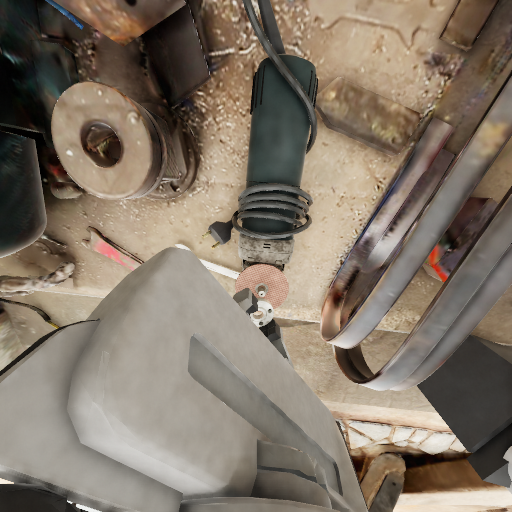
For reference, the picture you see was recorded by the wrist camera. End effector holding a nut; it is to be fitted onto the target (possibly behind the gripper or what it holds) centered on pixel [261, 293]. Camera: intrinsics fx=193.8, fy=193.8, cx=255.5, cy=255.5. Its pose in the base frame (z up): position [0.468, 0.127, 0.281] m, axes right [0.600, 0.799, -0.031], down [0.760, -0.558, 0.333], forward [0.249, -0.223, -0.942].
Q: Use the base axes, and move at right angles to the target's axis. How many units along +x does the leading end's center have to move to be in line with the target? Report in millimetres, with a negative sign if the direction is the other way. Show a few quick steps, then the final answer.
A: Move right ≈ 4.1 mm, along [0.61, 0.79, 0.00]
Move farther from the camera ≈ 2.3 mm, along [0.79, -0.61, 0.00]
x: 4.1 × 0.61 + 2.3 × 0.79 = 4.3 mm
=> +4.3
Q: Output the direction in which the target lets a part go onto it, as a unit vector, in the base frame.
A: [0.00, 0.00, -1.00]
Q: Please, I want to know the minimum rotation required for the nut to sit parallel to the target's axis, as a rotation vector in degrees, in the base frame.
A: [5, -7, 0]
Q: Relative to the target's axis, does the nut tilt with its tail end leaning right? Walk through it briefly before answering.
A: Leading end at [257, 310]
10 mm back along its center line: [258, 317]
If it were straight, that would be at [257, 317]
The difference has a component of 1.6 px right
At about 1.1 px/mm, that's 1.6 / 1.1 = 1.5 mm
Its tail end leans asin(1.5 / 10) = 9° that way, so its leading end points left
=> Yes
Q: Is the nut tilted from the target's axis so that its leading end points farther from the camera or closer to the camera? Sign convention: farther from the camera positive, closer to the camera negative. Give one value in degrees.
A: -2
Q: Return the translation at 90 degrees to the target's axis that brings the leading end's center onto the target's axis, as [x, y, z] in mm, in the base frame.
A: [4.4, 1.8, 0.0]
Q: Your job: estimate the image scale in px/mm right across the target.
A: 0.9
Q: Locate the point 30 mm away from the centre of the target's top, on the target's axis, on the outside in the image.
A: [261, 309]
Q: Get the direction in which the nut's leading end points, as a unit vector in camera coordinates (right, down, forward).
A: [-0.12, -0.36, 0.92]
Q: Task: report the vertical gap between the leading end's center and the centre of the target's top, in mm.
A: 35.5
